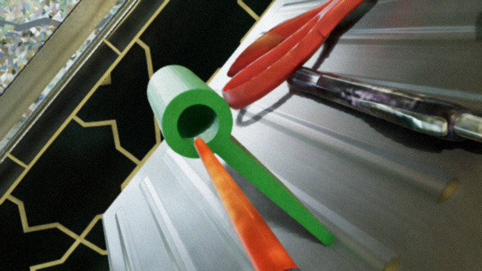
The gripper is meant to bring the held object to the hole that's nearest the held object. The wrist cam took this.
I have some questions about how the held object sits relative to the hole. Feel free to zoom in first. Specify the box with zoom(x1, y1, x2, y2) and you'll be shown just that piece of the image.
zoom(130, 50, 280, 200)
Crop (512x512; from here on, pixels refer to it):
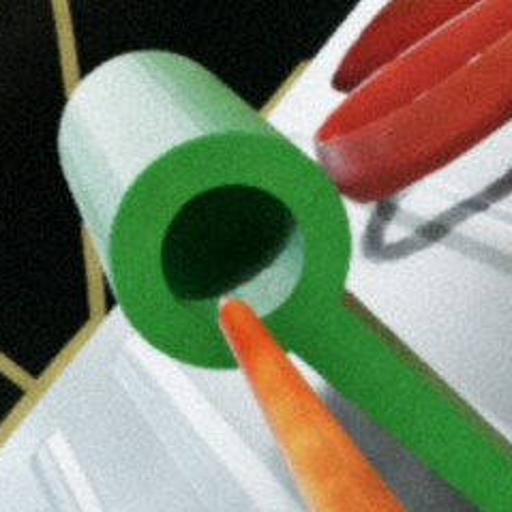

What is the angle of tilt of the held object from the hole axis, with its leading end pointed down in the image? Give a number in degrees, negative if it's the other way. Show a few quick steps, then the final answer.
Leading end at x=221, y=293
20 mm back along its center line: x=322, y=457
If it were straight, that would be at x=273, y=375
The difference has a component of 96.3 px down in the image
At about 13.29 px/mm, that's 96.3 / 13.29 = 7.2 mm
Its rear end leans asin(7.2 / 20) = 21° that way, so its leading end points up in the image
Final answer: -21

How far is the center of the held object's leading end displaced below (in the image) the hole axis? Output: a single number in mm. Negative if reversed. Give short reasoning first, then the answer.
Leading end at x=221, y=293, hole at x=233, y=255
Gap along the axis ≈ 1.4 mm
Pushed straight in, it lands at x=217, y=289
Its miss has a component of 32.5 px down in the image
Scale that way ≈ 11.8 px/mm
Offset = 32.5 / 11.8 = 2.8 mm
Final answer: 2.8

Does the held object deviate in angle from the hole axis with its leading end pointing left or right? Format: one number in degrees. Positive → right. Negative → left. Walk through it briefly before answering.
Leading end at x=221, y=293
20 mm back along its center line: x=322, y=457
If it were straight, that would be at x=273, y=375
The difference has a component of 53.4 px right
At about 13.97 px/mm, that's 53.4 / 13.97 = 3.8 mm
Its rear end leans asin(3.8 / 20) = 11° that way, so its leading end points left
Final answer: -11

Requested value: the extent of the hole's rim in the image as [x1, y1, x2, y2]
[161, 184, 304, 324]

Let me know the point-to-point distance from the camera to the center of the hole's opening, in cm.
12.4 cm

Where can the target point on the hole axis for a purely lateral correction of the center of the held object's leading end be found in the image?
x=237, y=259
